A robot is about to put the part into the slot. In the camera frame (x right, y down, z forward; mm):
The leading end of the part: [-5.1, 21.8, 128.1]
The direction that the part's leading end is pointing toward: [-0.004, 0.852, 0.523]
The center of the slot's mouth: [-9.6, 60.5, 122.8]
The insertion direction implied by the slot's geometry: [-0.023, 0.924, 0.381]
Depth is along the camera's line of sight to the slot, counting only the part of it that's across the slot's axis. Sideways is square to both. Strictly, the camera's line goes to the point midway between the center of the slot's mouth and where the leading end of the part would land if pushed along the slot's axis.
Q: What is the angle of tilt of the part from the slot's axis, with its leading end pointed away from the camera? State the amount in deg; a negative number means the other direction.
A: +9
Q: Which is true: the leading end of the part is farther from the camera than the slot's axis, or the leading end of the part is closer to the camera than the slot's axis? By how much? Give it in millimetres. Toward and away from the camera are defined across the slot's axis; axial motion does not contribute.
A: 19.4 mm farther
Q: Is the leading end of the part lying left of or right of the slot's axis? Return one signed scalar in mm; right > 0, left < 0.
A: +4.8
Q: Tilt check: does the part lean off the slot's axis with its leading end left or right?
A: right
